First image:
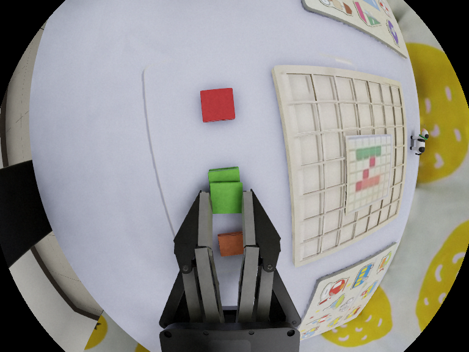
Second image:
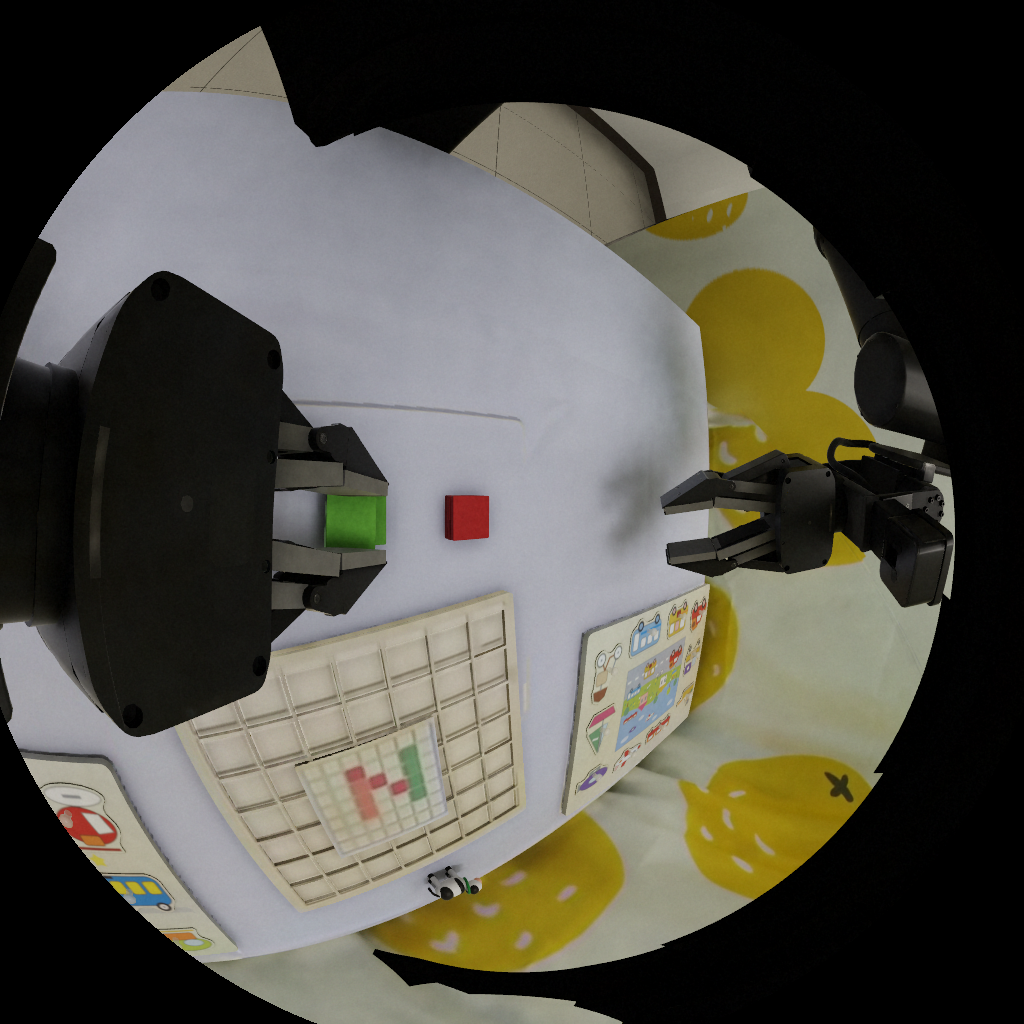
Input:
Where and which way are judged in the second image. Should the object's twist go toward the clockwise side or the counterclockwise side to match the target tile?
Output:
counterclockwise
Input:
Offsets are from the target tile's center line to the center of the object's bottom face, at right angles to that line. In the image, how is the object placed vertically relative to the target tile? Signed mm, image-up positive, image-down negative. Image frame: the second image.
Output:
-2.4 mm
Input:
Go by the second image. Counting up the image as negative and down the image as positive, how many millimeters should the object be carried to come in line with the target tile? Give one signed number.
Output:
-2.4 mm
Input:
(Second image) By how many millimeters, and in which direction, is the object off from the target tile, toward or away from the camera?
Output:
8.2 mm toward the camera
